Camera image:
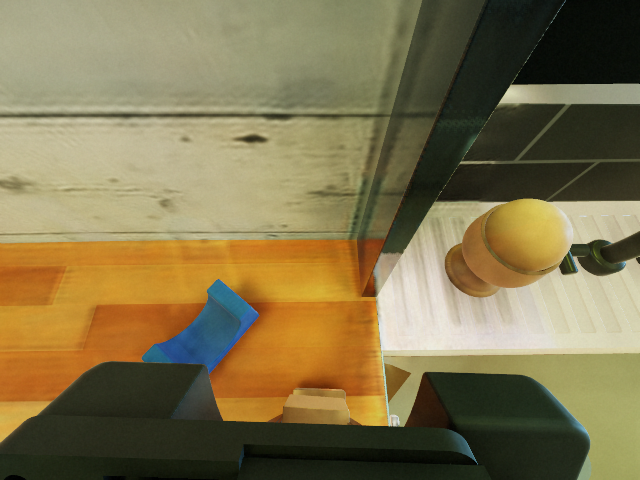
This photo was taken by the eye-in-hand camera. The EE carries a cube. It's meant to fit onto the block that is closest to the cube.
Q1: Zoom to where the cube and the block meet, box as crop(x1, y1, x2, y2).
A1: crop(230, 320, 390, 480)
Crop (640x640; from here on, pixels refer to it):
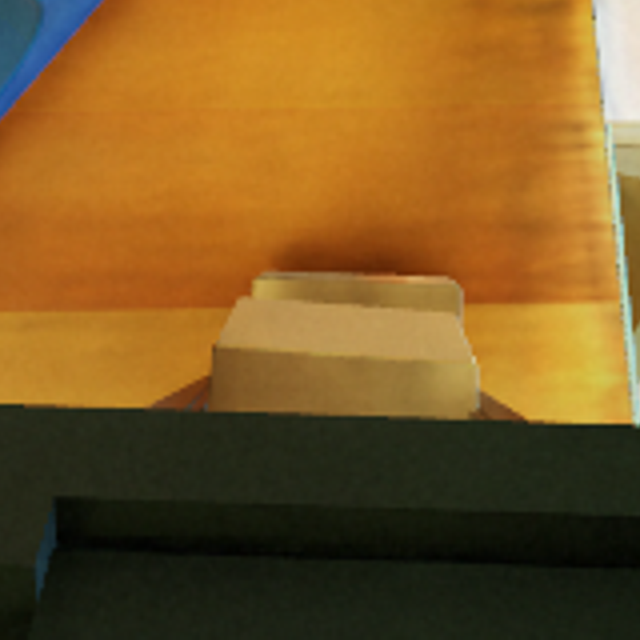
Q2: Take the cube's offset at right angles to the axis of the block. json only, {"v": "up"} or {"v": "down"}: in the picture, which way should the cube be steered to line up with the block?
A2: {"v": "up"}
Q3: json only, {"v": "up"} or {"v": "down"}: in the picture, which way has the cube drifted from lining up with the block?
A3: {"v": "down"}
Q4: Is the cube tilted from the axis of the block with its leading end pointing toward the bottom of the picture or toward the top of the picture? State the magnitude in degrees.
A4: Can't tell exactly from this view: probably between 17 deg up and 12 deg down. A closer look or another angle would help.
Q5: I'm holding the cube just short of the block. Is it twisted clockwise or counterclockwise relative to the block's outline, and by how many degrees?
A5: Clockwise, 2 degrees.
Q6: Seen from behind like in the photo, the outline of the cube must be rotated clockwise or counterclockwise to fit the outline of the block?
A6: counterclockwise
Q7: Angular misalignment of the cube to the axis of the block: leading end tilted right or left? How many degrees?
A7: Unclear from this view: somewhere between 22 deg left and 7 deg right. I'd look again from closer, or from another side.
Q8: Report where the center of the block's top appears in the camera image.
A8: [353, 397]
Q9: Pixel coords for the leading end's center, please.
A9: [339, 429]
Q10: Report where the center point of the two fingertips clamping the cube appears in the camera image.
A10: [329, 413]
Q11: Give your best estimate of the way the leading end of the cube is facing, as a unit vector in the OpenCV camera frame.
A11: [-0.01, 0.33, 0.94]
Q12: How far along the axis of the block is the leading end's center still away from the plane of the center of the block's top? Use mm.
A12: Can't tell exactly when looking along the axis: probably 1 to 21 mm. A side view would help.
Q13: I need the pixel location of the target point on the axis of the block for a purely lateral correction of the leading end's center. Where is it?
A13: [353, 410]
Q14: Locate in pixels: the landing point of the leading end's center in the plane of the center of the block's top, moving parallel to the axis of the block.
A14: [340, 415]
